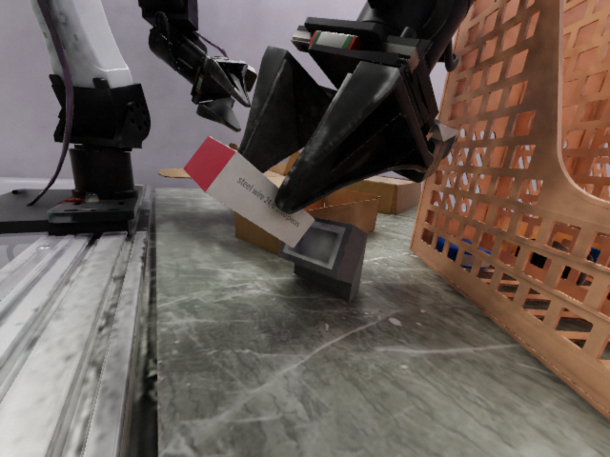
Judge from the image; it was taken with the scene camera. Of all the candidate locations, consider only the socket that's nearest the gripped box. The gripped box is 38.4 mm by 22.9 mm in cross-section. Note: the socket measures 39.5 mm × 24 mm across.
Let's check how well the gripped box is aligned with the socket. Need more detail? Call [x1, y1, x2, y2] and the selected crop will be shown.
[160, 120, 390, 350]
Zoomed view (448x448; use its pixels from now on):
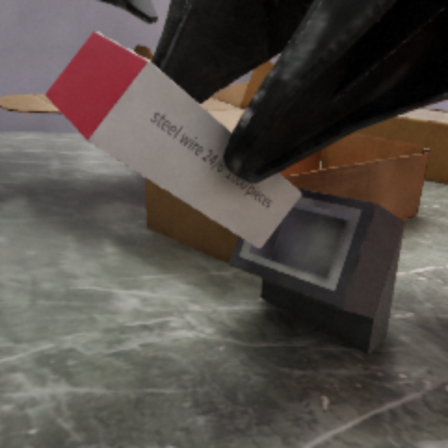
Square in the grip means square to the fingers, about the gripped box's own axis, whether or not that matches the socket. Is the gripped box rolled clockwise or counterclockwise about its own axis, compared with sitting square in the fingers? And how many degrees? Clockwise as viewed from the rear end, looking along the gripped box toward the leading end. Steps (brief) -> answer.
Across its leading end, its midline runs from [230, 223] to [269, 171]
Square in the fingers, that would run from [230, 223] to [270, 172]
So it's rolled about 1° counterclockwise
Answer: 1° counterclockwise
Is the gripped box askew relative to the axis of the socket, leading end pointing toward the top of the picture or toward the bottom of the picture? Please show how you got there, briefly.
Leading end at [250, 197]
50 mm back along its center line: [143, 118]
If it were straight, that would be at [131, 140]
The difference has a component of 25.0 px toward the top of the picture
At about 3.59 px/mm, that's 25.0 / 3.59 = 7.0 mm
Its rear end leans asin(7.0 / 50) = 8° that way, so its leading end points toward the bottom of the picture
Answer: down
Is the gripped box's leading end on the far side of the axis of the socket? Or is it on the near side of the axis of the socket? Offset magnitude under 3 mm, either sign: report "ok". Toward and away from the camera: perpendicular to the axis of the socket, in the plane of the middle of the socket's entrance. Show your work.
Leading end at [250, 197], socket at [295, 234]
Gap along the axis ≈ 20.6 mm
Pushed straight in, it lands at [285, 214]
Its miss has a component of 18.1 px to the far side
Scale that way ≈ 2.0 px/mm
Offset = 18.1 / 2.0 = 9.0 mm
Answer: far side
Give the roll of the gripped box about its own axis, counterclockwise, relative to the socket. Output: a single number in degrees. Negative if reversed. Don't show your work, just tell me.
-17
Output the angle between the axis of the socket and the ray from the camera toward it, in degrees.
40
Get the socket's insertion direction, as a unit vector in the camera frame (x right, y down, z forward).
[0.60, 0.30, 0.74]
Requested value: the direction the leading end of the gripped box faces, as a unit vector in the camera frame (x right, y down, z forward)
[0.54, 0.42, 0.73]
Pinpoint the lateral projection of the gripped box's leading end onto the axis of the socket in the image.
[260, 219]
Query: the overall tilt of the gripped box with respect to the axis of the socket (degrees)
8
